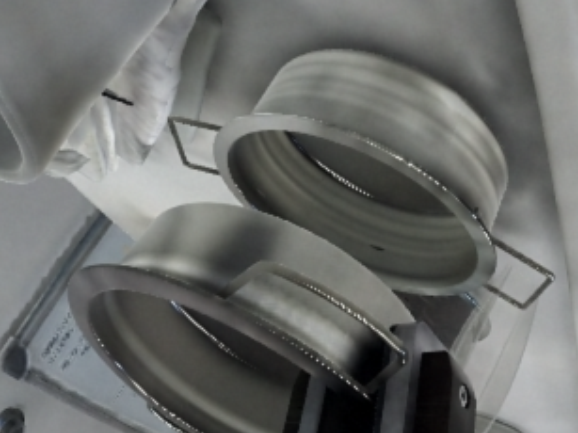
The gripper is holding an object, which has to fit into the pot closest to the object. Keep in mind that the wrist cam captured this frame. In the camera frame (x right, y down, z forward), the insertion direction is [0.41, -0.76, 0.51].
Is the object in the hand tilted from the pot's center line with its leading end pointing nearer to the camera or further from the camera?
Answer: Further
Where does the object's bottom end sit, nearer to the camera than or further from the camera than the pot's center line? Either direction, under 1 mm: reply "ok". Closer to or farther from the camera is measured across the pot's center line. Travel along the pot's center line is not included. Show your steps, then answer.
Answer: Leading end at (281, 312), pot at (346, 220)
Gap along the axis ≈ 40.0 mm
Pushed straight in, it lands at (342, 195)
Its miss has a component of 20.0 px nearer to the camera
Scale that way ≈ 1.34 px/mm
Offset = 20.0 / 1.34 = 14.9 mm
Answer: Nearer
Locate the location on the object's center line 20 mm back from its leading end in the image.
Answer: (247, 371)
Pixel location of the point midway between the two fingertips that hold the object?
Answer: (390, 351)
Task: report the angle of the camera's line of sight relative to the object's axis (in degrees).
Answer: 62°
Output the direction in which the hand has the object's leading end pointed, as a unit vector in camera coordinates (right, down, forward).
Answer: [0.37, -0.60, 0.71]
